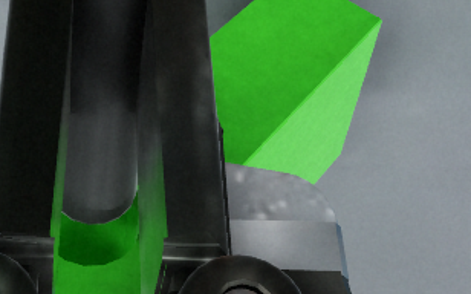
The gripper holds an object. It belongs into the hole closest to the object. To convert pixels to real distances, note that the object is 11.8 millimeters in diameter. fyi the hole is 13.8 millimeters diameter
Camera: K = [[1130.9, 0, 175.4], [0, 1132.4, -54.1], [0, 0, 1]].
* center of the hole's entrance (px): [90, 222]
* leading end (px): [93, 195]
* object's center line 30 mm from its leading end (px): [103, 43]
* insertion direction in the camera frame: [-0.11, 0.76, 0.65]
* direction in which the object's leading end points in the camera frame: [-0.09, 0.76, 0.64]
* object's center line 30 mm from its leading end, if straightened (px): [107, 45]
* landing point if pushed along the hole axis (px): [91, 209]
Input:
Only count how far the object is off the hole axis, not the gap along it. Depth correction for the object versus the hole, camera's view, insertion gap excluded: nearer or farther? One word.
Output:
nearer
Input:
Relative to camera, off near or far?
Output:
Far
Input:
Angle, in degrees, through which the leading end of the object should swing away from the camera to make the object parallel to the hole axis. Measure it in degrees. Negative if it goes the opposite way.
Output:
1
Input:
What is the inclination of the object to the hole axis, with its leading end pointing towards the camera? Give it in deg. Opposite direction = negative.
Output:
1
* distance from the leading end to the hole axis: 2.2 mm
